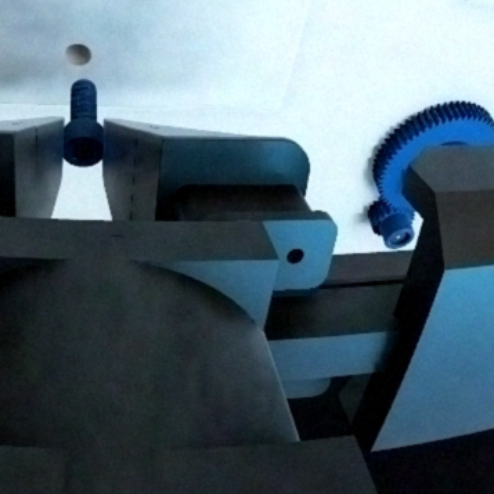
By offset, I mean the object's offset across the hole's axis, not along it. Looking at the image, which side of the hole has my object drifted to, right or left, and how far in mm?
Right, 2 mm
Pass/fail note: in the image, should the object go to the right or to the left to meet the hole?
To the left
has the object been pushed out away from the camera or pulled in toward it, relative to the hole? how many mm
pulled in toward the camera, 1 mm
